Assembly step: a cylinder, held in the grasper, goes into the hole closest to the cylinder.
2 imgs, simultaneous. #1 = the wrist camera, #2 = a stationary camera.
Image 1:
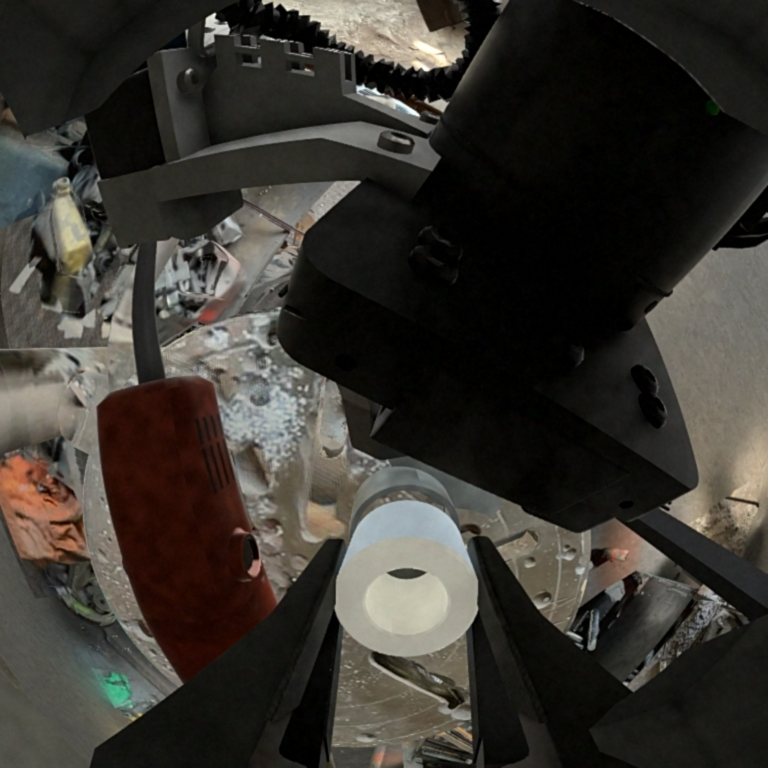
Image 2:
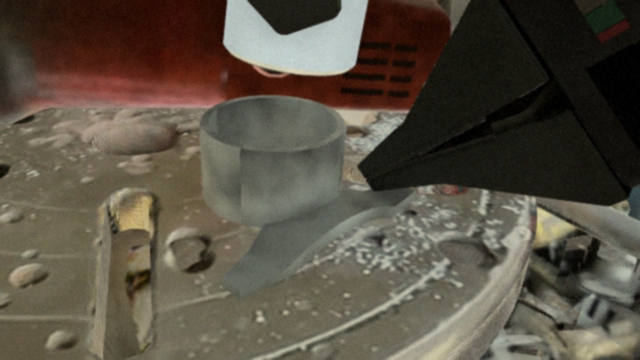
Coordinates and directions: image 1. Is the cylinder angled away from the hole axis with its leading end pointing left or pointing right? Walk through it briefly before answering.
Leading end at (406, 551)
30 mm back along its center line: (406, 600)
If it were straight, that would be at (415, 610)
The difference has a component of 7.3 px left
At about 4.22 px/mm, that's 7.3 / 4.22 = 1.7 mm
Its rear end leans asin(1.7 / 30) = 3° that way, so its leading end points right
Final answer: right

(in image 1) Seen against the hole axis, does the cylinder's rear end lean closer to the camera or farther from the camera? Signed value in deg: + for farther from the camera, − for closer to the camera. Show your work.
Leading end at (406, 551)
30 mm back along its center line: (406, 600)
If it were straight, that would be at (415, 610)
The difference has a component of 11.1 px closer to the camera
At about 3.11 px/mm, that's 11.1 / 3.11 = 3.6 mm
Its rear end leans asin(3.6 / 30) = 7° that way, so its leading end points farther from the camera
Final answer: -7

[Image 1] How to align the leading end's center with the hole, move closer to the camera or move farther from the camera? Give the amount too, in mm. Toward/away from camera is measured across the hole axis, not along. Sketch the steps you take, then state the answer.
Image 1: leading end at (406, 551), hole at (405, 535)
Image 2: leading end at (289, 57), hole at (273, 120)
Let g be the gap along the axis, d the offset away from image 1's camera, and s the offset to the right in image 1
s ≈ -0.4 mm
In image 1 it looks 5.0 mm out along the axis: 0.47 g + 0.88 d = 5.0
In image 2 it looks 16.5 mm out along the axis: 0.92 g - 0.39 s = 16.5
Solving: g = 17.8 mm, d = -3.8 mm
Final answer: 3.8 mm farther
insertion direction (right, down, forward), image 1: [-0.02, -0.09, 1.00]
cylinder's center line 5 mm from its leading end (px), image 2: (292, 38)
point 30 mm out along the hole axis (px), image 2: (275, 9)
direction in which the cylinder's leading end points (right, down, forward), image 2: [-0.17, 0.90, 0.41]
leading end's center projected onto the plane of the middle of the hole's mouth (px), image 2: (287, 120)
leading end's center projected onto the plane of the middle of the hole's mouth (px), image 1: (402, 526)
